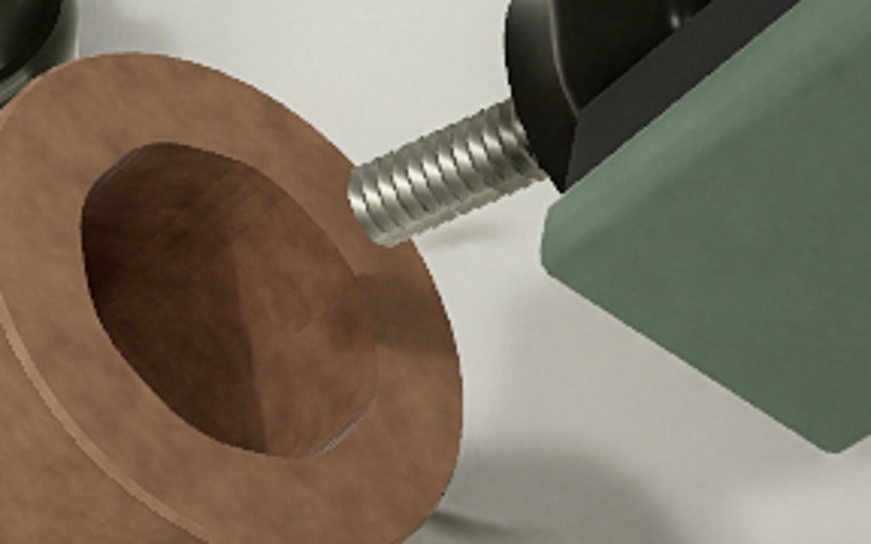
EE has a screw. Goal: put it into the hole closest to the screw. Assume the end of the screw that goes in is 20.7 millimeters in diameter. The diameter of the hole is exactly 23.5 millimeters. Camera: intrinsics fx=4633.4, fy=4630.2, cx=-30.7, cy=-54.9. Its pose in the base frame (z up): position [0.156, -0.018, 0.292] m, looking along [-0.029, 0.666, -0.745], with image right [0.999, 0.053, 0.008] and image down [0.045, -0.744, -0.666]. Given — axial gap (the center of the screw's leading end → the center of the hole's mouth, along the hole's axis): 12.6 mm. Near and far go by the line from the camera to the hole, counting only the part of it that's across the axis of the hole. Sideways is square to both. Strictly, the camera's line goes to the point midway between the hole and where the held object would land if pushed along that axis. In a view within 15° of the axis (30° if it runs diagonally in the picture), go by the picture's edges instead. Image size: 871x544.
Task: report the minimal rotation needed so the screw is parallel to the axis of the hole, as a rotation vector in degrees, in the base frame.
[-3, -14, 2]
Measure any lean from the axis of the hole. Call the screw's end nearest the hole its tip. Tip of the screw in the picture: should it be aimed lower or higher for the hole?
lower
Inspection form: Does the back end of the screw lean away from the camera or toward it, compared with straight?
The back end leans 5° away from the camera.
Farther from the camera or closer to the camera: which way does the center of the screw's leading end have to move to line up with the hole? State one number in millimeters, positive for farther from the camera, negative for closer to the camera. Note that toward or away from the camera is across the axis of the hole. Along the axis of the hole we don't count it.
-2
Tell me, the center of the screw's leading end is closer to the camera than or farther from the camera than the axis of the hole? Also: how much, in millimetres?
2 mm farther
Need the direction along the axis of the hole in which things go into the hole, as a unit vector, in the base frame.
[-0.53, 0.00, -0.85]
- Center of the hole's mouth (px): x=230, y=298
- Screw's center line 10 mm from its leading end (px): x=501, y=150
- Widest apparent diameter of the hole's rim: 359 px
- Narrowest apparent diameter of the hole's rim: 234 px
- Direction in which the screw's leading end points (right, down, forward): [-0.72, 0.38, 0.58]
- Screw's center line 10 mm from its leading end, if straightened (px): x=471, y=123
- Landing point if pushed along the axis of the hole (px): x=263, y=302
